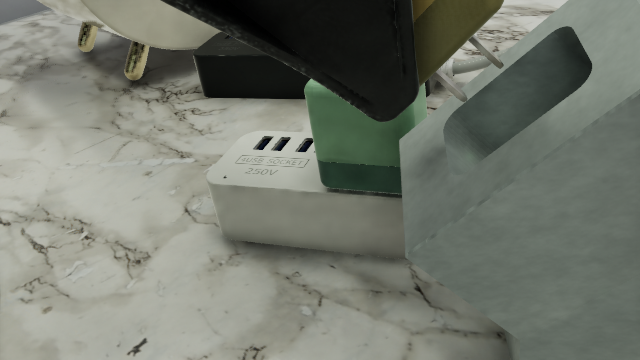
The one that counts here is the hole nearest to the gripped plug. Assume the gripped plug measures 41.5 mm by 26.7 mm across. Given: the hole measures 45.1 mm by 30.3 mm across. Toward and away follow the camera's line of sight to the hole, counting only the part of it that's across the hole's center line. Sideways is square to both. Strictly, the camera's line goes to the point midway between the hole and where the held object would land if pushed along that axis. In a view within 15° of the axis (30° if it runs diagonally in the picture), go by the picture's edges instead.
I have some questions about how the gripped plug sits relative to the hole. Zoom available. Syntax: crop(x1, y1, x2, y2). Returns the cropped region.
crop(300, 0, 640, 340)
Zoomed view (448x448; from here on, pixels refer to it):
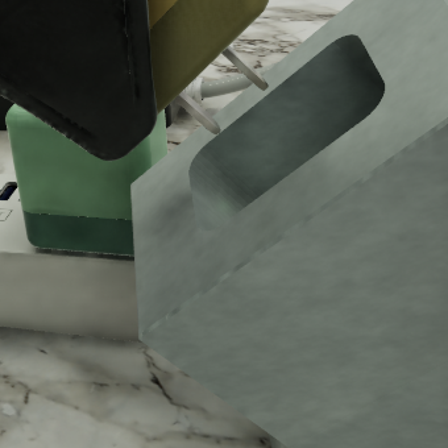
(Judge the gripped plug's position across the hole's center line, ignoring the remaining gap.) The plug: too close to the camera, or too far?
Too far
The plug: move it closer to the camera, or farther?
Closer
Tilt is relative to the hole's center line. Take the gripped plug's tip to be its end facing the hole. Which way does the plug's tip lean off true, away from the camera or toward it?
Toward
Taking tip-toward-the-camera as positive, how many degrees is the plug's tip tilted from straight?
2 degrees
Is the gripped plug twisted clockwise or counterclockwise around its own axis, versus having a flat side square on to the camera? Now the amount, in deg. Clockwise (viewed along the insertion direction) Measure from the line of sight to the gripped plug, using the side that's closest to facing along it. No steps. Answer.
clockwise, 9°
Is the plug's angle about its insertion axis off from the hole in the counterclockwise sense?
Yes.
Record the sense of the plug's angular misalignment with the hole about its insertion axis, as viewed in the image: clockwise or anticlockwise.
anticlockwise
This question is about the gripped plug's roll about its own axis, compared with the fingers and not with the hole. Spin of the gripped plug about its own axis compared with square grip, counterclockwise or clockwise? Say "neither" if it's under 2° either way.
counterclockwise
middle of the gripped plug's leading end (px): [240, 108]
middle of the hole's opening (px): [276, 132]
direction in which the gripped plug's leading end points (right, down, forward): [0.76, 0.56, 0.34]
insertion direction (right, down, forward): [0.75, 0.55, 0.37]
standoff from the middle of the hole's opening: 8 mm
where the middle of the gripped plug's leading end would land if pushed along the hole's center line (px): [267, 132]
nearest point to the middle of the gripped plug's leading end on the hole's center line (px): [249, 108]
